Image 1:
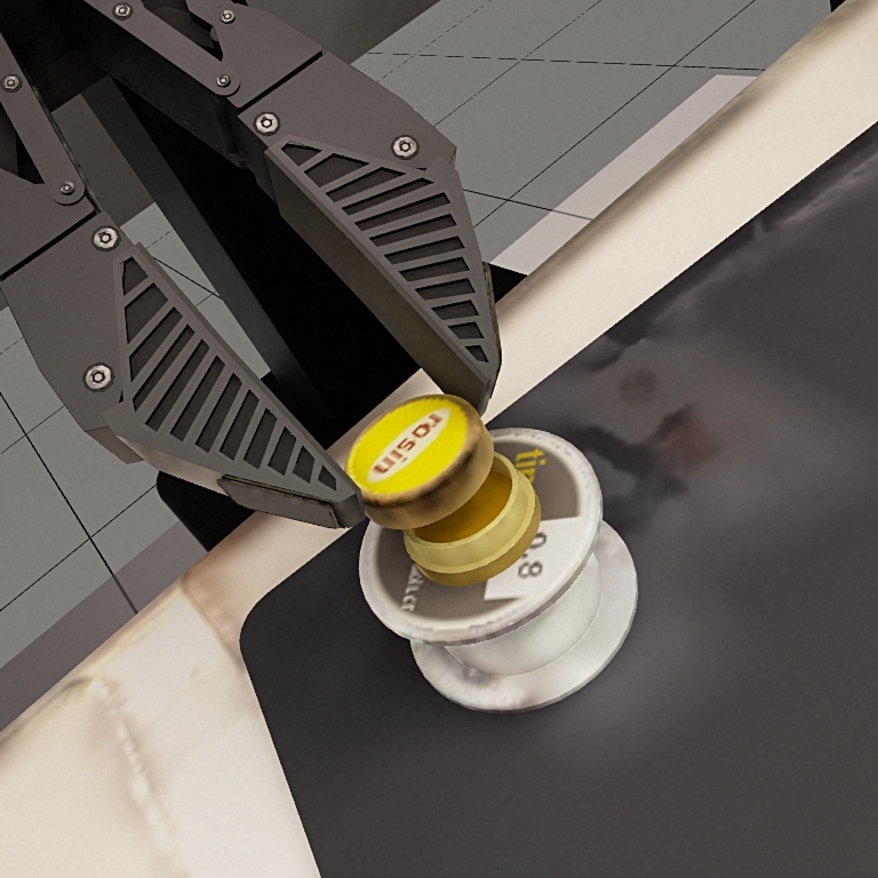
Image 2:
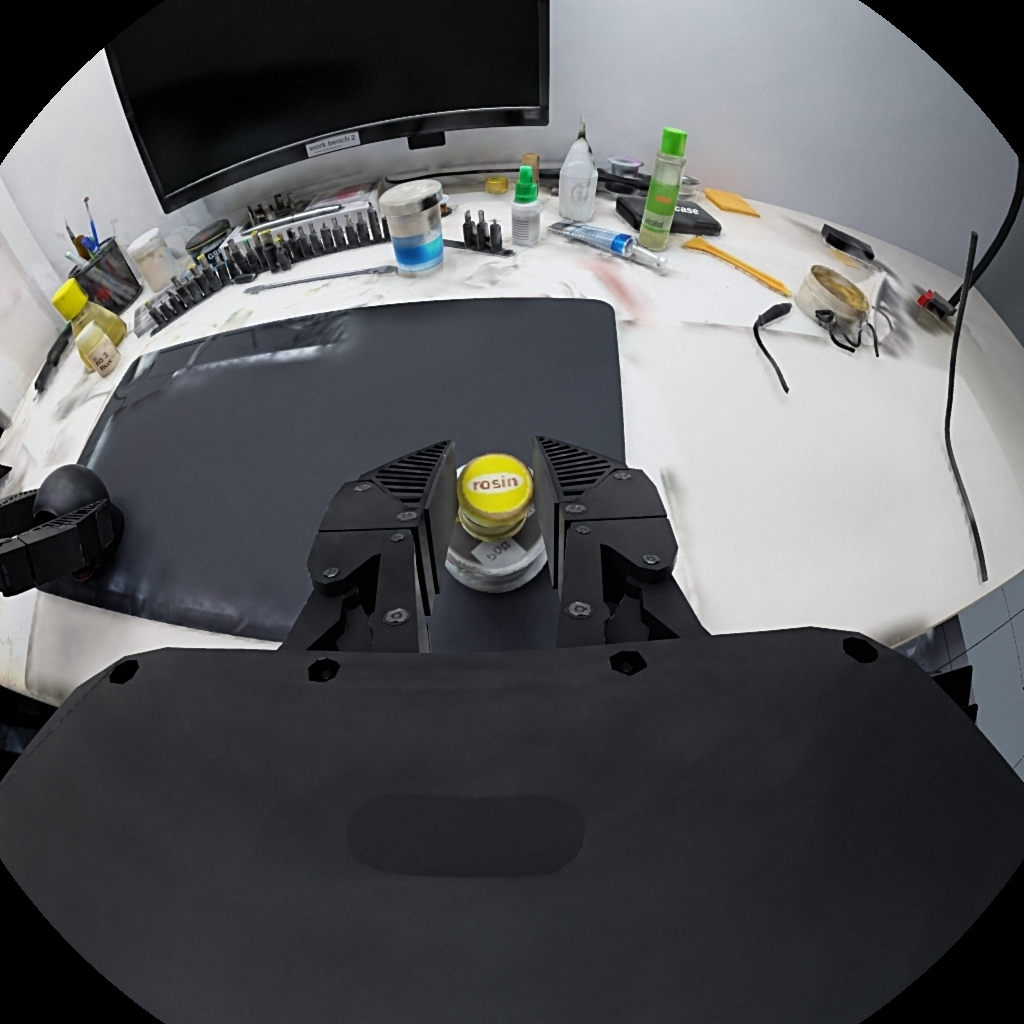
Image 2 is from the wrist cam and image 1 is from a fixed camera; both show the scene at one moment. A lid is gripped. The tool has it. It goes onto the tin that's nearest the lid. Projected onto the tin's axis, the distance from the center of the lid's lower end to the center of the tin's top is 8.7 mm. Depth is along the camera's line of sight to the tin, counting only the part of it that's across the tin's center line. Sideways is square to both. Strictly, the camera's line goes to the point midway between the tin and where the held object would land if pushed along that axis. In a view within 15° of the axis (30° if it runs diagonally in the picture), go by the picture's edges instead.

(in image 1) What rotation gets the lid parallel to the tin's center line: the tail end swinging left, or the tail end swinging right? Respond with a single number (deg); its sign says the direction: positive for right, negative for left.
+1
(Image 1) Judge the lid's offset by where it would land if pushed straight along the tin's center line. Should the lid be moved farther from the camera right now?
No
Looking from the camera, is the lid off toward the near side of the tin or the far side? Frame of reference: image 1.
Far side
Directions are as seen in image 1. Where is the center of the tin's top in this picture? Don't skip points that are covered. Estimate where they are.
(456, 495)
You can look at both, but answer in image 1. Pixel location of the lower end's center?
(425, 470)
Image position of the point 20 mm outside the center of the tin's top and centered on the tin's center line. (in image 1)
(418, 429)
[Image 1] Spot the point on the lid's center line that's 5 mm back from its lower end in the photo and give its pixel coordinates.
(414, 454)
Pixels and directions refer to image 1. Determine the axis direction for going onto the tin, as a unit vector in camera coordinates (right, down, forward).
[0.39, 0.68, 0.62]
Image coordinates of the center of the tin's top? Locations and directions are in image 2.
(491, 498)
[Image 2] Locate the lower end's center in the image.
(496, 493)
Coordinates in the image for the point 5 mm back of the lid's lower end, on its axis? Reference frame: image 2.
(495, 487)
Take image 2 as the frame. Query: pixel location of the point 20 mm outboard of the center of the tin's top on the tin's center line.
(487, 473)
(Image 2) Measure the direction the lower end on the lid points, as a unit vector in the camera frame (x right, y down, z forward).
[0.00, 0.44, 0.90]
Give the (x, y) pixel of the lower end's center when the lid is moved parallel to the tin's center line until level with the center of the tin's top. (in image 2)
(497, 503)
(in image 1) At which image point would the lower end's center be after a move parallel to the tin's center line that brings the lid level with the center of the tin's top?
(441, 497)
